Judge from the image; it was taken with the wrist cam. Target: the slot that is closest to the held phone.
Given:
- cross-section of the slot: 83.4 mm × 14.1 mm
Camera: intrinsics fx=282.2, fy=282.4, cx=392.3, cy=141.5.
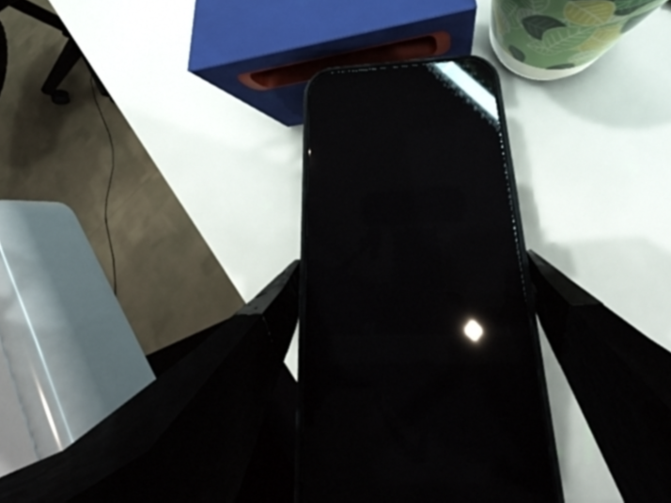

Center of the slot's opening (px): (341, 64)
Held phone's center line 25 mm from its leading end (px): (401, 120)
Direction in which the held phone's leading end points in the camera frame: [-0.05, -0.97, 0.24]
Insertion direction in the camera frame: [-0.10, -0.95, 0.28]
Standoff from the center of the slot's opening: 0.0037 m
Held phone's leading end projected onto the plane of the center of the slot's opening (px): (397, 56)
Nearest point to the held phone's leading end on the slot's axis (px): (341, 72)
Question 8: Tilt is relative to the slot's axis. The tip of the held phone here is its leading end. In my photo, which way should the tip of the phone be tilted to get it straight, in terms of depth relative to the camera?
Away from the camera
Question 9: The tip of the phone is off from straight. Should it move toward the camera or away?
away
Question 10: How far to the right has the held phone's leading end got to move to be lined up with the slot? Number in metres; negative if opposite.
-0.0245
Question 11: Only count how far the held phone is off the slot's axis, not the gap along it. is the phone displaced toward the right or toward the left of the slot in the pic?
toward the right
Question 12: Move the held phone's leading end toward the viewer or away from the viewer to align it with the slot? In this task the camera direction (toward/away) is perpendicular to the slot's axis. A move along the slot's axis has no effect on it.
Away
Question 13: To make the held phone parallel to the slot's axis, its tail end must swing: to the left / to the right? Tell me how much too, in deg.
3° right
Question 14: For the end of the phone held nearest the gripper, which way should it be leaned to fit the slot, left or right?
right
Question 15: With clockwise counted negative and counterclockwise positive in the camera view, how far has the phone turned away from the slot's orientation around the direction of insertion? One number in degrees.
-6°
